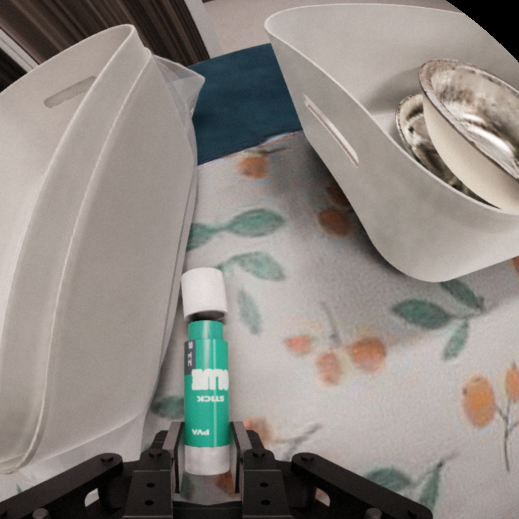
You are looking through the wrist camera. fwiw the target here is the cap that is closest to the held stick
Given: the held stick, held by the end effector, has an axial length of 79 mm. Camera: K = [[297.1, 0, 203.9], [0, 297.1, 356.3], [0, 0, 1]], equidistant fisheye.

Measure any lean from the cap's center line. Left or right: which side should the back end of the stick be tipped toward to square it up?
Right

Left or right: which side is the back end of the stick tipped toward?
Left

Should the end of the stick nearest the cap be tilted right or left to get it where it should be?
left
